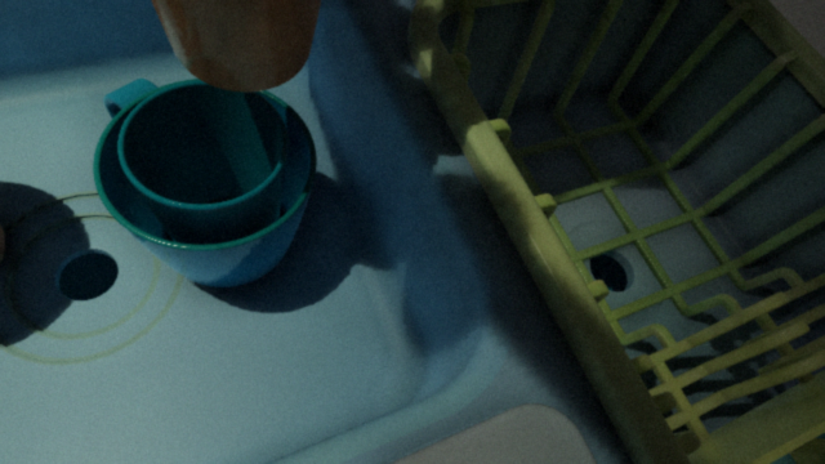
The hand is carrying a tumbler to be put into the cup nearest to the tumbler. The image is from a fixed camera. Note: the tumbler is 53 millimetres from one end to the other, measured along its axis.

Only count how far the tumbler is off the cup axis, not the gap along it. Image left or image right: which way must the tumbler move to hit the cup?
Image left

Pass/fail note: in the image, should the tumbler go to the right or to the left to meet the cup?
To the left

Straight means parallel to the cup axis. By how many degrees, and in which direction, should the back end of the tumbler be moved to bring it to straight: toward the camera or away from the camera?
4°, away from the camera

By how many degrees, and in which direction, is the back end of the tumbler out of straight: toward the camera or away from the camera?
4°, toward the camera

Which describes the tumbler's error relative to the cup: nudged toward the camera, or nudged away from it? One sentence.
It's nudged away from the camera.
